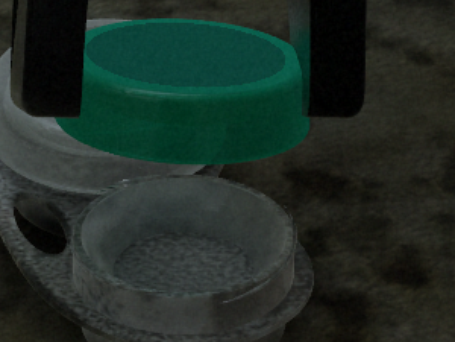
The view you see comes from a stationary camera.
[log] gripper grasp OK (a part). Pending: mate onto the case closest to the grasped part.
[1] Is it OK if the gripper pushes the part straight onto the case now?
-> Not yet. Tilt the part's back end 2.9 degrees left and 12.3 degrees to the near side, pivoting on its leading end. Shift the part 1.7 mm to the near side. Then slide it straight on.
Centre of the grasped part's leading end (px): (181, 121)
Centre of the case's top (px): (183, 232)
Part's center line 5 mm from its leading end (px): (184, 82)
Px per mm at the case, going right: 8.1
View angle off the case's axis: 56.6 degrees
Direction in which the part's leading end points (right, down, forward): [-0.06, 0.96, 0.29]
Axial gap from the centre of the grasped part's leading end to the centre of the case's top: 15.1 mm
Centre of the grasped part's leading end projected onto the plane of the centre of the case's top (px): (181, 225)
